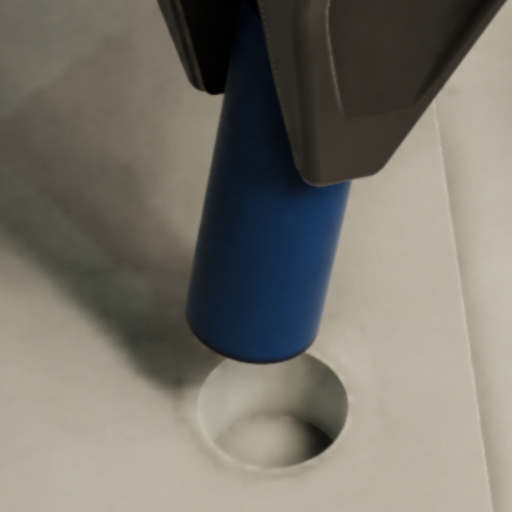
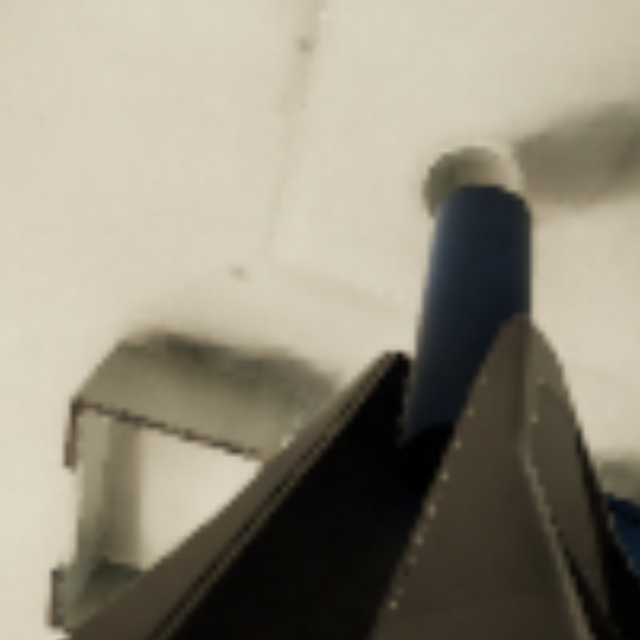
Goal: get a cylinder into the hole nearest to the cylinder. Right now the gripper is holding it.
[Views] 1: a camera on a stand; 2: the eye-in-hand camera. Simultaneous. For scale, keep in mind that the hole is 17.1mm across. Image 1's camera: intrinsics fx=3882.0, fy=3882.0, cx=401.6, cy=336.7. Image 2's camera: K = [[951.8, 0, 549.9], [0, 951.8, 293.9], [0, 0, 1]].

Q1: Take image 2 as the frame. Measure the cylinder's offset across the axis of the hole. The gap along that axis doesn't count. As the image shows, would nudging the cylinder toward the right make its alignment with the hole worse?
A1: Yes
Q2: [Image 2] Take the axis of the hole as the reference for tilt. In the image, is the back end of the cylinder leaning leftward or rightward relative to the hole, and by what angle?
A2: Rightward, 6°
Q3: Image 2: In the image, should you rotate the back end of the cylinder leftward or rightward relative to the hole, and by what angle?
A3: Leftward, 6°
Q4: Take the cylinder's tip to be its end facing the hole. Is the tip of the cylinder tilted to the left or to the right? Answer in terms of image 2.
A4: The tip is tilted to the left.
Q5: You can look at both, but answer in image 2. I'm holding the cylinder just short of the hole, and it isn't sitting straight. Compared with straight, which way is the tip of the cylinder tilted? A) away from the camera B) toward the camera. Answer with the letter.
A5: B
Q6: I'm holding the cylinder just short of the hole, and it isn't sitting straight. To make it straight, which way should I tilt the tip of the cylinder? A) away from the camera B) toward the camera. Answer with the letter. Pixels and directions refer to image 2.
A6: A
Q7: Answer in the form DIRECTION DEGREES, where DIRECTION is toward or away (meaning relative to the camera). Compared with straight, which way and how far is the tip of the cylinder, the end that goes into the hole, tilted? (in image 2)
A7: toward 9
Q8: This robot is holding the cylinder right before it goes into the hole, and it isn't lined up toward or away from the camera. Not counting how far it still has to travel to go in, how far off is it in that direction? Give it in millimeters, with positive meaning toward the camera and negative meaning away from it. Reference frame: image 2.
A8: +2.1 mm
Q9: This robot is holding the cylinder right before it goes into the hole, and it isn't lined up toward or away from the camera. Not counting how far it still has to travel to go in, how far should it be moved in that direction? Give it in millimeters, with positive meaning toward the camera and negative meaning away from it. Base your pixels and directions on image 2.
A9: -2.1 mm
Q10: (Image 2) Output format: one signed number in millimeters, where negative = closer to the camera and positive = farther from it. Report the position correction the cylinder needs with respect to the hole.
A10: 2.1
